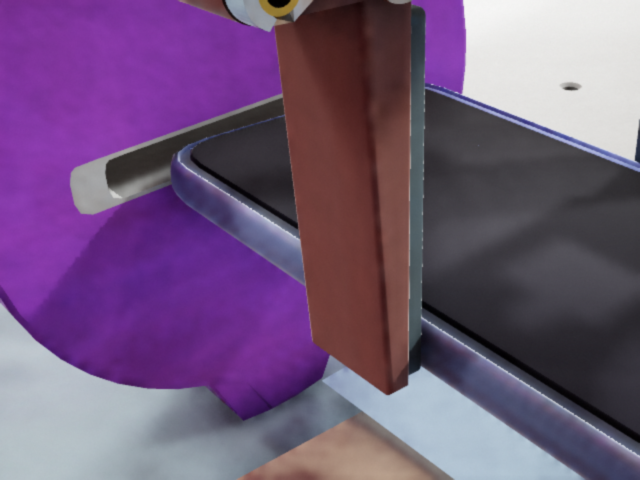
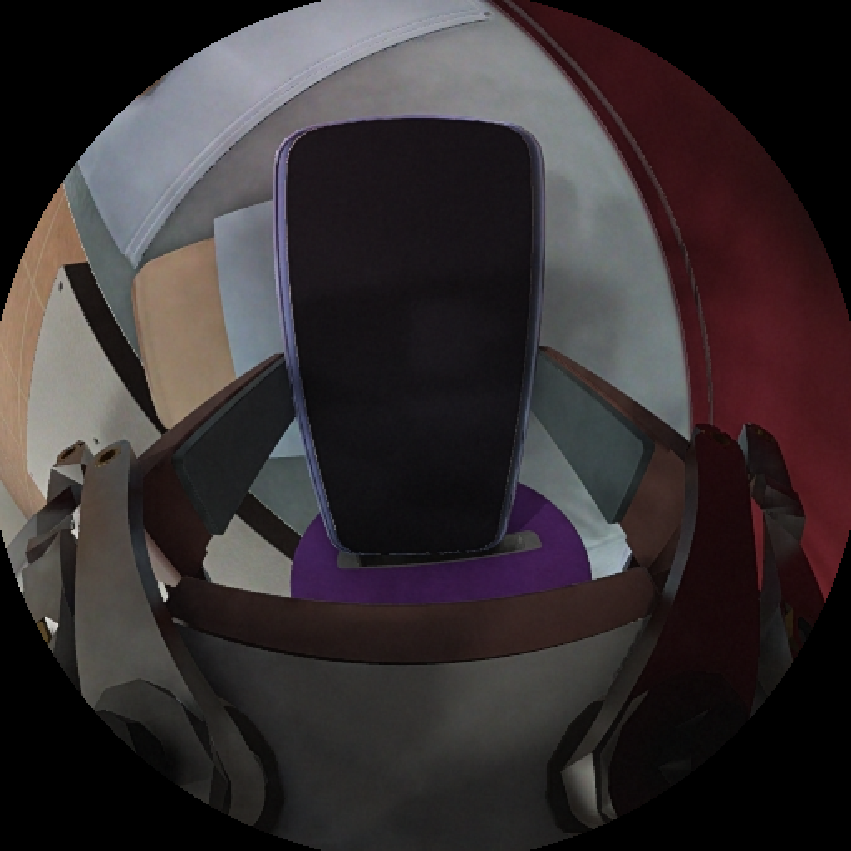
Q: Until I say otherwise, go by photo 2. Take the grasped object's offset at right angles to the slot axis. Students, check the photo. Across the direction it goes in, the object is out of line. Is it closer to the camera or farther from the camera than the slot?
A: Farther
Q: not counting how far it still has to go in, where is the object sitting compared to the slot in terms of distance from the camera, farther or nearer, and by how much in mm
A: farther, 1.9 mm
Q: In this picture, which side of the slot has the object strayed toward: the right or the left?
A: It has strayed toward the left.
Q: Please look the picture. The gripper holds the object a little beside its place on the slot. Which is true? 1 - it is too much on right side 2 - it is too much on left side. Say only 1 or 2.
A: 2
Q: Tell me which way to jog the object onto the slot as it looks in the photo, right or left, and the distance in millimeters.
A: Right, 10.8 millimeters
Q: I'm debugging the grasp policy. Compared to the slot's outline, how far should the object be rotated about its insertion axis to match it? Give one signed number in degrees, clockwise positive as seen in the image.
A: -3.2°
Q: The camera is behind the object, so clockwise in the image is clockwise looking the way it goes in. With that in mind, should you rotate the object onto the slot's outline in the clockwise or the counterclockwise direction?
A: Rotate it in the counterclockwise direction.
